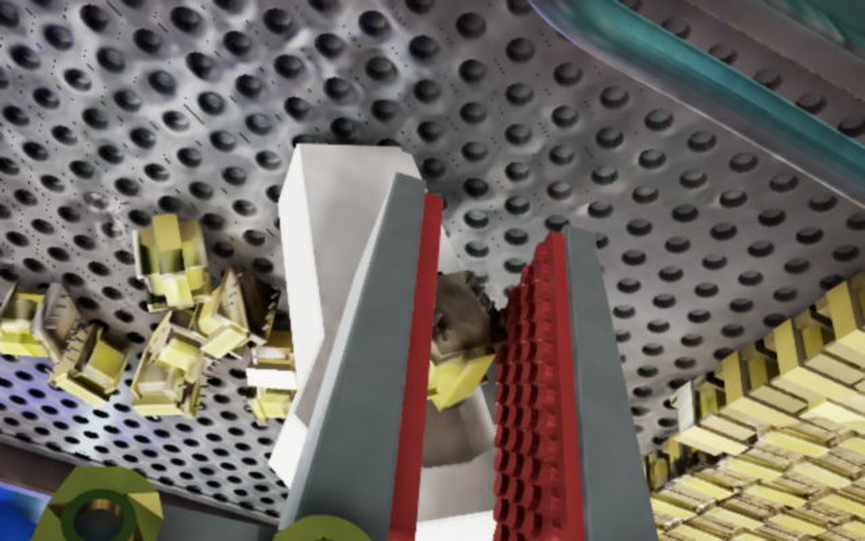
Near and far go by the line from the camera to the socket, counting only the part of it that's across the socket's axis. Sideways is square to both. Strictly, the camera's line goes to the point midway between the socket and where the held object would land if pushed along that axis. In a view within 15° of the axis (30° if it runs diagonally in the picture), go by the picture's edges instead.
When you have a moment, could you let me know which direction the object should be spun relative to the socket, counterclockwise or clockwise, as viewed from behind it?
Clockwise
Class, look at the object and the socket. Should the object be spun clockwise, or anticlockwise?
clockwise
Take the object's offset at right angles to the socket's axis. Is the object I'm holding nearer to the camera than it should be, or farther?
It's farther than it should be.
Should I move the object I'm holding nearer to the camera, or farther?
I should move it nearer.
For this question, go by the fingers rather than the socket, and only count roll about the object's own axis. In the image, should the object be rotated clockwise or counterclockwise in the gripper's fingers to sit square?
clockwise
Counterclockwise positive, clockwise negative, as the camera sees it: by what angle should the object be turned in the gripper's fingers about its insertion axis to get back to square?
-34°
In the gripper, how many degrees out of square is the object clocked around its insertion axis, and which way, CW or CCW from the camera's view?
34° CCW
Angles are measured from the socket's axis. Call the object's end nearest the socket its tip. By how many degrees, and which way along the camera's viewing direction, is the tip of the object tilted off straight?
8° toward the camera
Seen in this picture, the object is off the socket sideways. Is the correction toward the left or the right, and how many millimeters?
Toward the right, 3 mm
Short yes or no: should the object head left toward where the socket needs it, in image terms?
No
